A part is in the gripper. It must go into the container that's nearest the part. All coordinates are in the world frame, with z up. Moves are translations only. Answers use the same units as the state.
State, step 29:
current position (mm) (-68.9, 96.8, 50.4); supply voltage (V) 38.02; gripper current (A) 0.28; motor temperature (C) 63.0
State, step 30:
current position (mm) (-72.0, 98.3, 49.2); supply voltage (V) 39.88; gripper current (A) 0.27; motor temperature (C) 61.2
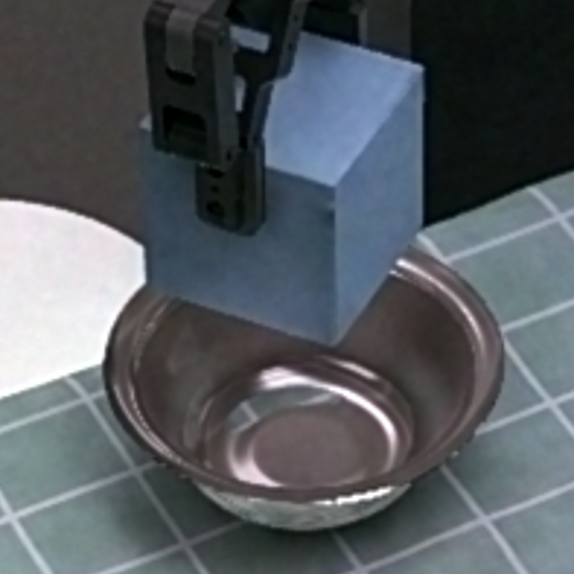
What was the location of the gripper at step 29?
(-68.9, 96.8, 50.4)
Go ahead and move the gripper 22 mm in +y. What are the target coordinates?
(-72.0, 120.3, 49.2)
